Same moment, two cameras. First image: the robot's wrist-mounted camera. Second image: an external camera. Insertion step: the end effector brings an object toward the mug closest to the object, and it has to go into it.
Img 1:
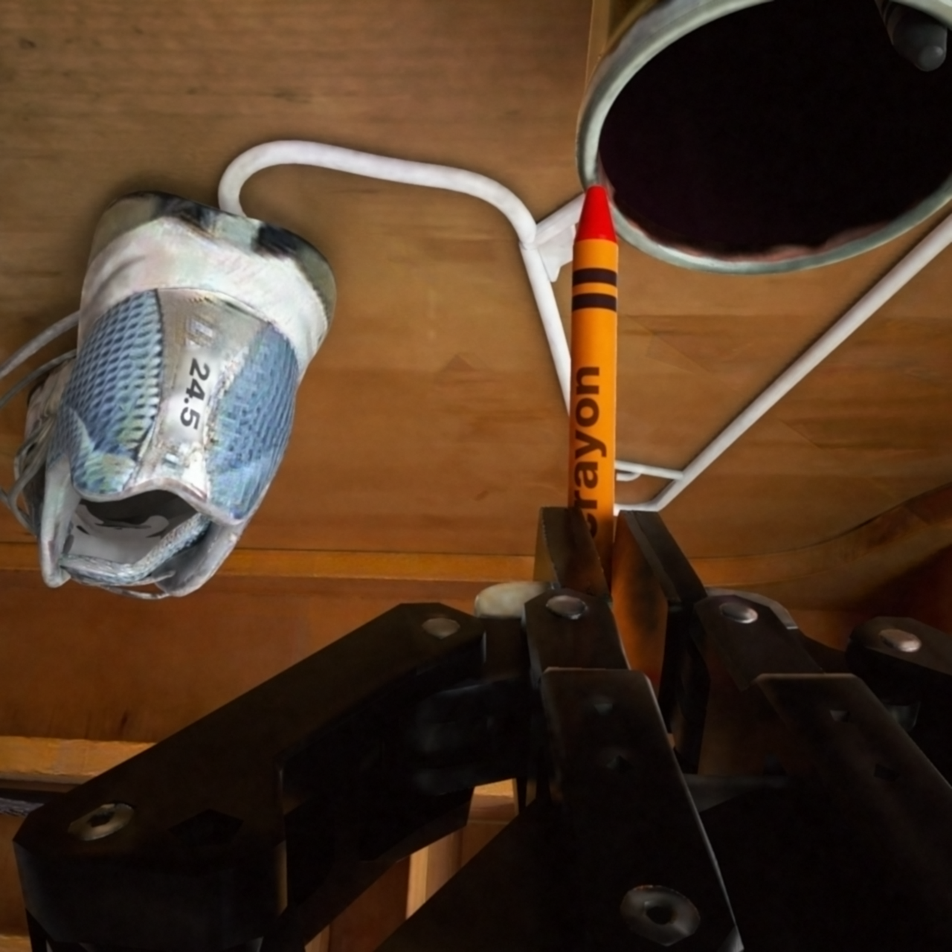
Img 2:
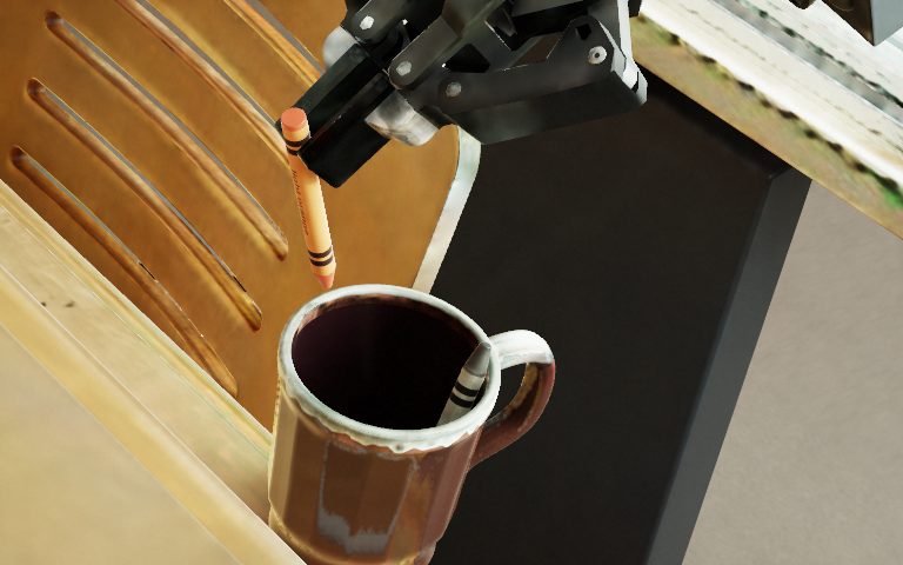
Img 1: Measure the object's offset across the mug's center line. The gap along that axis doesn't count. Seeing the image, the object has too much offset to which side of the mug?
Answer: The left

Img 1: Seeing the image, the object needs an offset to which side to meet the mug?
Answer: The right

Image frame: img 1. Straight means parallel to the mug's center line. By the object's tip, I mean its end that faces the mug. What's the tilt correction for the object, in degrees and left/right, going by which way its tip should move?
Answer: 3° left

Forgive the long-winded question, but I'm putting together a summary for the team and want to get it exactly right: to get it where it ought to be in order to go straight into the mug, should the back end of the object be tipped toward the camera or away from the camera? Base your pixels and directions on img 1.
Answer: Toward

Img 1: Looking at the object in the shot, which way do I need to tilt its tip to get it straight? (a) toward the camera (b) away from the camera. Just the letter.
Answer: b
